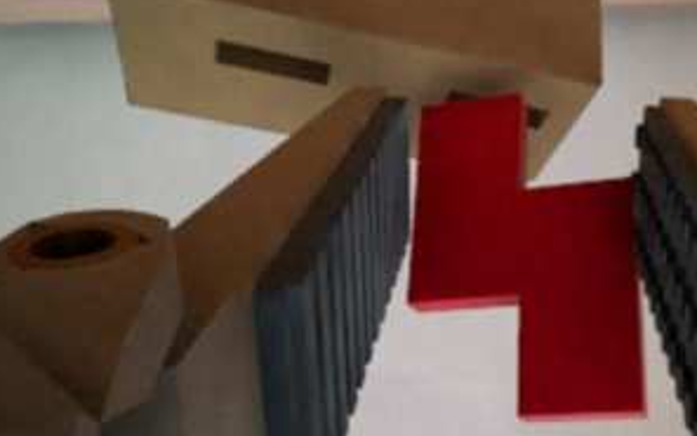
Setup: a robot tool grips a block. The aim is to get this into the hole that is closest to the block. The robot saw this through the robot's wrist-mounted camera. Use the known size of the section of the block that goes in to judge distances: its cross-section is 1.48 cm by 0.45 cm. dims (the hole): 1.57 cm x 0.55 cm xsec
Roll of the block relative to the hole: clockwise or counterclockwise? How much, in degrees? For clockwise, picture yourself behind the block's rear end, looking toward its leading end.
Counterclockwise, 33°

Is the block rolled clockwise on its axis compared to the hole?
No

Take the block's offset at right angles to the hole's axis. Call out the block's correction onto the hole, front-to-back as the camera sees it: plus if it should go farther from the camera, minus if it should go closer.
+5.8 mm

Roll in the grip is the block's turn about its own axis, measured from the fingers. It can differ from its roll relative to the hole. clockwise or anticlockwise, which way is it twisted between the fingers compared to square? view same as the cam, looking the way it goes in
anticlockwise

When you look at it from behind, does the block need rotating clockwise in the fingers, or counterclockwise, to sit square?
clockwise

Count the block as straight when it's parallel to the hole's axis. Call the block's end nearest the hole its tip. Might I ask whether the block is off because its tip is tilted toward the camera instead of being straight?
Yes

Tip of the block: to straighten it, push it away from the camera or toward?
Away

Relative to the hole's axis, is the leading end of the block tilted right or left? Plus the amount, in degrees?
Left, 1°

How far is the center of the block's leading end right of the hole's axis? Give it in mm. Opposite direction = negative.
-3.2
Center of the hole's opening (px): (496, 110)
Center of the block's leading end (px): (474, 107)
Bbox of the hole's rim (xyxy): [442, 89, 551, 130]
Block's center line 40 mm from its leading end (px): (462, 383)
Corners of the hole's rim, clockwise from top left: (450, 89), (551, 111), (539, 130), (442, 109)
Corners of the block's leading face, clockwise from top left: (420, 106), (520, 91), (528, 109), (432, 122)
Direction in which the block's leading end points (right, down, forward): [0.02, -0.91, 0.41]
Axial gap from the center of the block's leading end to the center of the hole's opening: 3.7 mm
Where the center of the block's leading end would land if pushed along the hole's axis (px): (476, 86)
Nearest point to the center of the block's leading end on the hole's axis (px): (495, 131)
